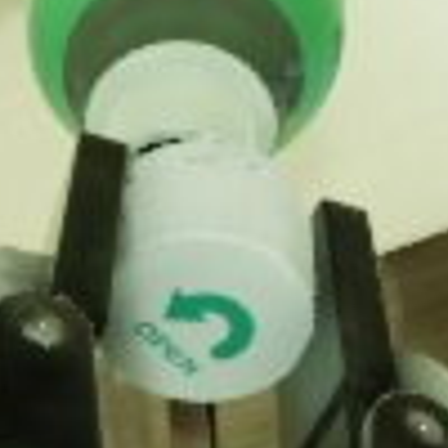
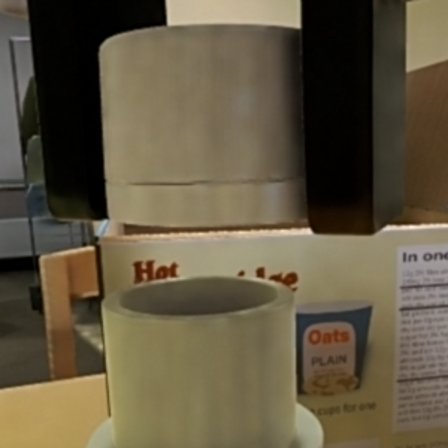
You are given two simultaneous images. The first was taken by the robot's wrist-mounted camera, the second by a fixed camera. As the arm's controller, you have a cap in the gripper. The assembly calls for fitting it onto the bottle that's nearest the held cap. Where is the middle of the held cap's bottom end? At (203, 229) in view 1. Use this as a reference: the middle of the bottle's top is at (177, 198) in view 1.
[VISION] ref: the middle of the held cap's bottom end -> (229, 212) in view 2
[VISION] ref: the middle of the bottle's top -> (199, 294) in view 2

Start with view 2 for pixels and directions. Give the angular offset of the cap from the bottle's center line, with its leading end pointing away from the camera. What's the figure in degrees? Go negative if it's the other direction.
0.2
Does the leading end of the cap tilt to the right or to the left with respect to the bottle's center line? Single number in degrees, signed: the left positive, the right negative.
-0.4
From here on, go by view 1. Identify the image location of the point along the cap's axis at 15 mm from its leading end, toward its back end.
(202, 297)
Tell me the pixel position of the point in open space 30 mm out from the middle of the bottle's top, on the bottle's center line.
(172, 331)
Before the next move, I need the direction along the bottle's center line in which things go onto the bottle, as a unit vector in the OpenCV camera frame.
[-0.05, -0.56, 0.82]
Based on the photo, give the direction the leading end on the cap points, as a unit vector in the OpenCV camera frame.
[-0.04, -0.57, 0.82]
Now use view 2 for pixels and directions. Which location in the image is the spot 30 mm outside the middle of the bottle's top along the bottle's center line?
(188, 55)
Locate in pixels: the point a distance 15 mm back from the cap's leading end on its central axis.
(223, 93)
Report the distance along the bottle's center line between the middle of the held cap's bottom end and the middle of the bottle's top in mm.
10.6 mm
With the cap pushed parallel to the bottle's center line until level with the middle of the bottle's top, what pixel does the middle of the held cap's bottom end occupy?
(231, 290)
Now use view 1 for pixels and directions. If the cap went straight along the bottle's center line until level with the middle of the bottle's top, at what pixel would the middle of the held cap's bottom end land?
(203, 187)
